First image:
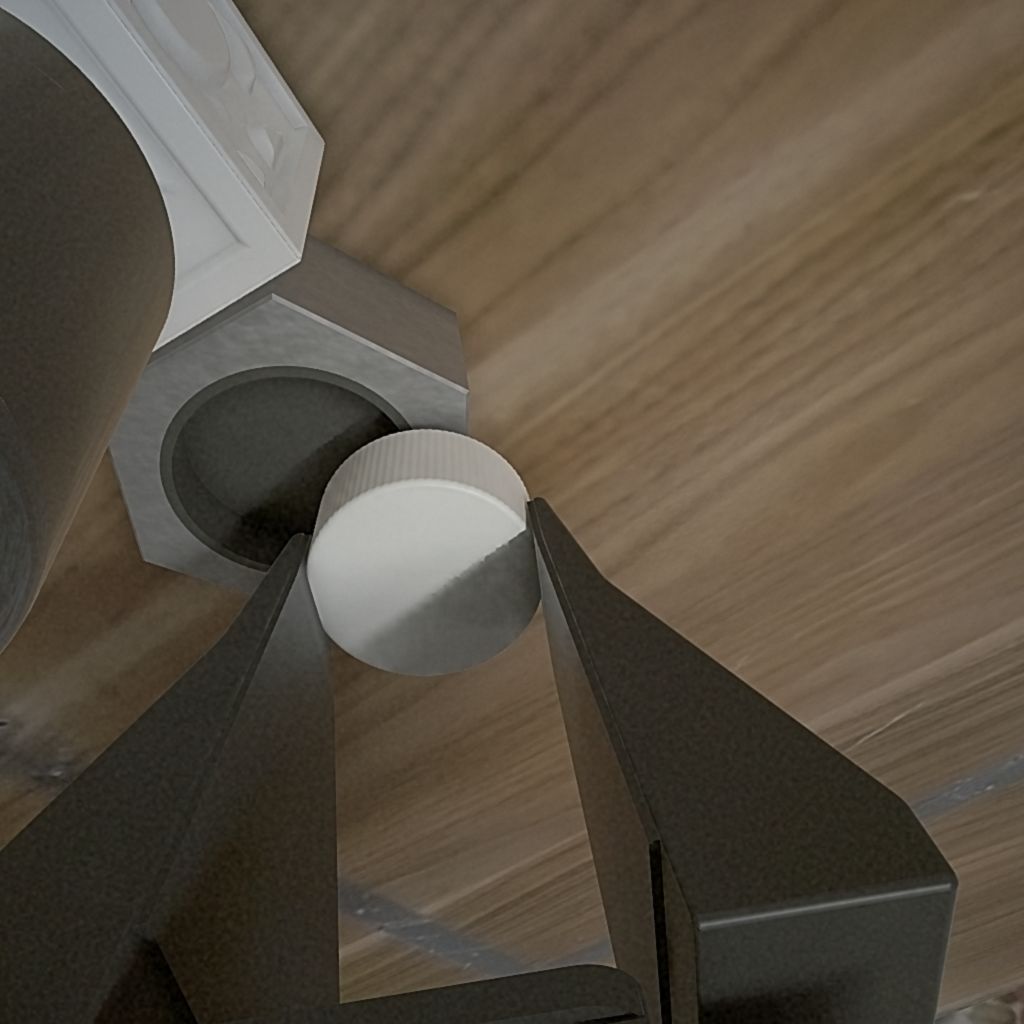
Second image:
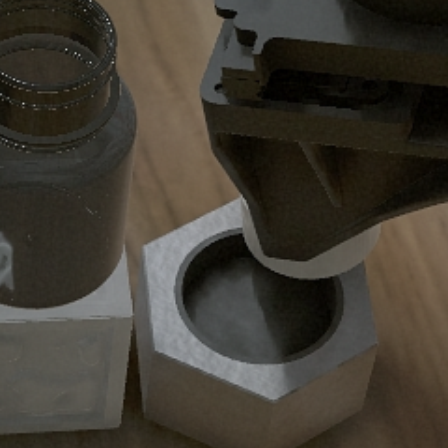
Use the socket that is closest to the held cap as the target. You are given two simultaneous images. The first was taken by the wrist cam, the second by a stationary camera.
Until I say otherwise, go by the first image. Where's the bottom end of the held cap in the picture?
[427, 526]
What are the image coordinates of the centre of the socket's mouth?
[298, 481]
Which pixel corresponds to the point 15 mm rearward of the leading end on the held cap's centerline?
[426, 574]
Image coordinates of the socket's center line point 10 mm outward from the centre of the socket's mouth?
[293, 517]
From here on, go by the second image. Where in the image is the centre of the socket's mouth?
[259, 294]
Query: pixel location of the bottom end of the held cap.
[312, 224]
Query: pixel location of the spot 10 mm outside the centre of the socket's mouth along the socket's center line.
[263, 272]
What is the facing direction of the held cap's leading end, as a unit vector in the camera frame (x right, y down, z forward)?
[0.00, 0.62, 0.78]
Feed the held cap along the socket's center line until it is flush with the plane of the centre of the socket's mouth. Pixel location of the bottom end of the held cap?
[308, 242]
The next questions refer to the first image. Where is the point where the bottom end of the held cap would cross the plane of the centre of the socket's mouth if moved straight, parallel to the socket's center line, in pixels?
[425, 498]
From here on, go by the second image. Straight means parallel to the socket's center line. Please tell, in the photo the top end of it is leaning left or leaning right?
left
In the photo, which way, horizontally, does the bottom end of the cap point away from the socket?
Right
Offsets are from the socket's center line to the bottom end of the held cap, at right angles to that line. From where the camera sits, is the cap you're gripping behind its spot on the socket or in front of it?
Behind
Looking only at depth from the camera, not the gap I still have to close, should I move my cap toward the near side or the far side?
Toward the near side.
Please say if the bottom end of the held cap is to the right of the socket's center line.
yes
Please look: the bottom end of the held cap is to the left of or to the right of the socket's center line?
right
